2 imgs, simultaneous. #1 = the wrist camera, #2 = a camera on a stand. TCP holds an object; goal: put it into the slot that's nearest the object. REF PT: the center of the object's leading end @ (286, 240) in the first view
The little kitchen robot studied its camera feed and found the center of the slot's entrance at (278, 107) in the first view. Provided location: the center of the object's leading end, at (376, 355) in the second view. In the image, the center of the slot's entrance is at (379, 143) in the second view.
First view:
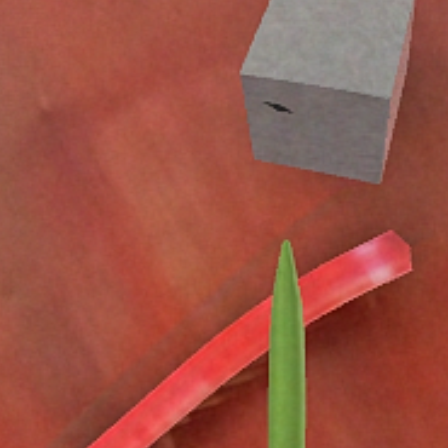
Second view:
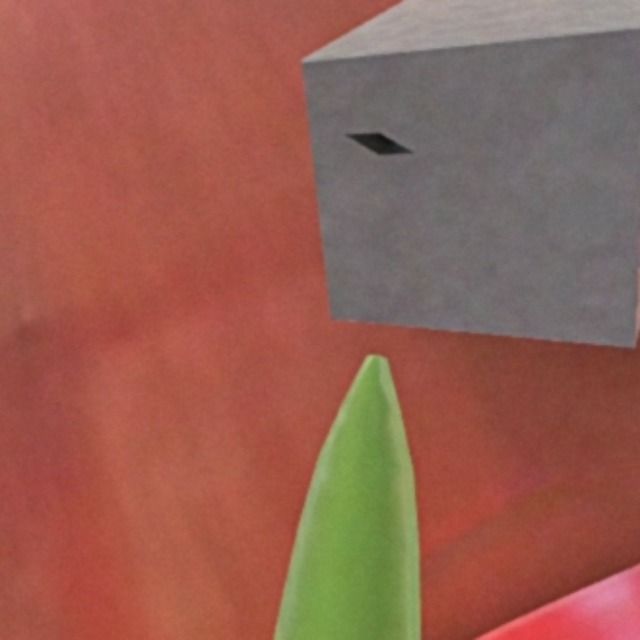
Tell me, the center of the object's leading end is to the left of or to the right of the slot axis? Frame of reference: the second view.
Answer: right

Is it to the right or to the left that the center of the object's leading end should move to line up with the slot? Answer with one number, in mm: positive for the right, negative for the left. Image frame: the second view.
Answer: -9.5

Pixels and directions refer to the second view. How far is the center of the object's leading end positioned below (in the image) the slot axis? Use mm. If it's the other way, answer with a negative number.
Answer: +6.1

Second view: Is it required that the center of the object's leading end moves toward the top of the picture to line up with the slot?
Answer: yes

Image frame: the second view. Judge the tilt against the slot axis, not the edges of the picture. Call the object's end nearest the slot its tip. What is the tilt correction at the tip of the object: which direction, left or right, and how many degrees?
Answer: Right, 15°

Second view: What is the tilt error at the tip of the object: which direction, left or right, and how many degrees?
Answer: Left, 15°
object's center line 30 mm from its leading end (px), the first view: (287, 390)
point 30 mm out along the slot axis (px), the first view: (236, 228)
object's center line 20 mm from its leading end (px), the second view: (356, 553)
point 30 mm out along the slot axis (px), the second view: (241, 270)
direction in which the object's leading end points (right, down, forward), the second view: [0.32, -0.47, 0.83]
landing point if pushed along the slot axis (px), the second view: (466, 223)
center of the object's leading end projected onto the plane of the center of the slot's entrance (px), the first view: (317, 139)
